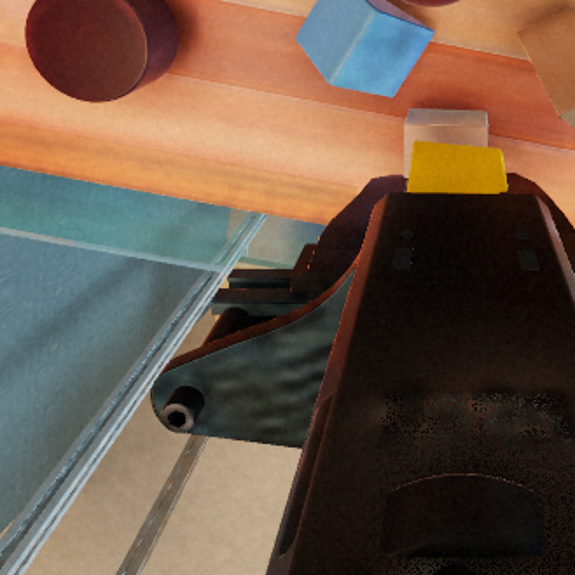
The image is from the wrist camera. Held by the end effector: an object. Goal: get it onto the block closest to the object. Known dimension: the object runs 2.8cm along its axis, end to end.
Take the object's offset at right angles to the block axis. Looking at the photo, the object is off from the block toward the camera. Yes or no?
No
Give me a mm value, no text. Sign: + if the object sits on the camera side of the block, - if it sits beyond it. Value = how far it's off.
-1.7
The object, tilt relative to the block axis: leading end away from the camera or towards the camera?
Towards
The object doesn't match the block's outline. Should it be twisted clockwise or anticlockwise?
anticlockwise
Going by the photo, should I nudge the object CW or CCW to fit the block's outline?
Nudge it 5° CCW.
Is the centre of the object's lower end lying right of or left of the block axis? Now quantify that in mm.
Right, 2.8 mm
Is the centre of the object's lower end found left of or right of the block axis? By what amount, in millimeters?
Right, 2.8 mm
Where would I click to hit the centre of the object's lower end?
(452, 178)
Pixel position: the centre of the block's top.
(444, 164)
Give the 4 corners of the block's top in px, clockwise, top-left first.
(403, 123), (489, 126), (485, 204), (402, 201)
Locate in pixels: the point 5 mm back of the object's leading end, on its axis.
(452, 189)
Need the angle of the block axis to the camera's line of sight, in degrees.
28°
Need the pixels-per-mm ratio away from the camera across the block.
2.7
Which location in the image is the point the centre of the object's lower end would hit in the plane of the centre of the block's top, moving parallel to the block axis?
(452, 169)
